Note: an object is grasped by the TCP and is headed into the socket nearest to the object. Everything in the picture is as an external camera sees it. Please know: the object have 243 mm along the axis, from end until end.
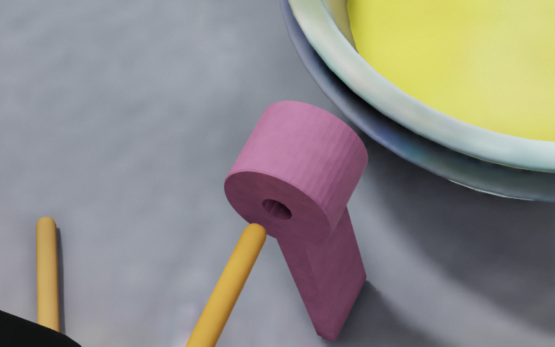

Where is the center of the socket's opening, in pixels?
[276, 209]
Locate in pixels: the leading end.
[257, 229]
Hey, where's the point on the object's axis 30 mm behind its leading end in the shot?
[215, 315]
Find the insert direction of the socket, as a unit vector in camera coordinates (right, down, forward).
[0.42, -0.76, 0.49]
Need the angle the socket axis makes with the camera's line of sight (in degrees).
62 degrees
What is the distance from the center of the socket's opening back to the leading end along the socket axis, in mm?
8.4 mm
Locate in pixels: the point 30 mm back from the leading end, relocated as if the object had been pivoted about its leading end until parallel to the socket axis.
[207, 320]
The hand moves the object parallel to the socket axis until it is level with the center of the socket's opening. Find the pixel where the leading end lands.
[270, 205]
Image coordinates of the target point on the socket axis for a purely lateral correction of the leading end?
[263, 233]
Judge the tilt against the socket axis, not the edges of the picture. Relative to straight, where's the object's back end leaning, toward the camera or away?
It's leaning toward the camera.
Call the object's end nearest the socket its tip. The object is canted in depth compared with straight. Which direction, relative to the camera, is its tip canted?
Away from the camera
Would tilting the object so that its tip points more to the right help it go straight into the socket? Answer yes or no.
yes
